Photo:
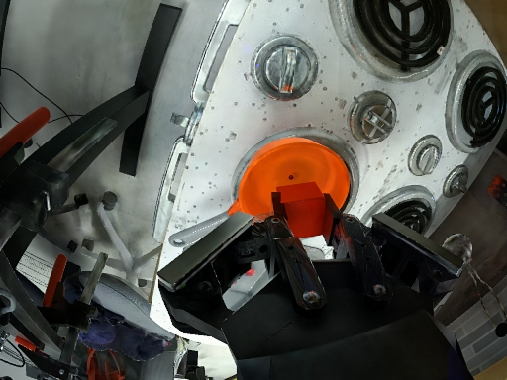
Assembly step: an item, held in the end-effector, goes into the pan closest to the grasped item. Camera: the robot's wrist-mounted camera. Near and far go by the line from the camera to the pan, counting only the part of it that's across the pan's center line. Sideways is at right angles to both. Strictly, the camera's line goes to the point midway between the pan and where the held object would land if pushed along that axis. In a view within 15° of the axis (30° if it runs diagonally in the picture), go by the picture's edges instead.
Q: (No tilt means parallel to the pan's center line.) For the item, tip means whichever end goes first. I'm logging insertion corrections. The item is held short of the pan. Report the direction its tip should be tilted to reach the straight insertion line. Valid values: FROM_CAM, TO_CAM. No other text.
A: TO_CAM
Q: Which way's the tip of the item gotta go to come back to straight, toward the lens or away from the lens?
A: Toward
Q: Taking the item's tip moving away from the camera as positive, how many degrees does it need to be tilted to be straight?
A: -13°
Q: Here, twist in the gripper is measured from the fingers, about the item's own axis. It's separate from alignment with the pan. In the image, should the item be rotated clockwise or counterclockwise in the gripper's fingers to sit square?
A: clockwise
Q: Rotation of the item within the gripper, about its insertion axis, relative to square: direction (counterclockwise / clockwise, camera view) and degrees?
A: counterclockwise, 10°
